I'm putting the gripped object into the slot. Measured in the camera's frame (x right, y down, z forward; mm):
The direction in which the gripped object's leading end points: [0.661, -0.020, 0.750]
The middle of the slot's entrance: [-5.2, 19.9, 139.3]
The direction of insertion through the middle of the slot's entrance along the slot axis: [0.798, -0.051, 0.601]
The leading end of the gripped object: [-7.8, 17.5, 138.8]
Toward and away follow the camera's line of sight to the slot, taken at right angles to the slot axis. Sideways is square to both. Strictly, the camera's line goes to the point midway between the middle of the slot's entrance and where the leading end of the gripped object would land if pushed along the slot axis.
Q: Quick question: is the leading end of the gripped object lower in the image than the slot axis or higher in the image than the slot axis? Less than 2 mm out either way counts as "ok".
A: higher
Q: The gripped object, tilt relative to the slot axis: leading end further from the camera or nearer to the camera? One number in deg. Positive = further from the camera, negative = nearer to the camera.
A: +12
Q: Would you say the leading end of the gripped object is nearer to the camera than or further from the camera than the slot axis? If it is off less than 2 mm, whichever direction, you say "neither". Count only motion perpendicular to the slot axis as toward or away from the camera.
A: neither
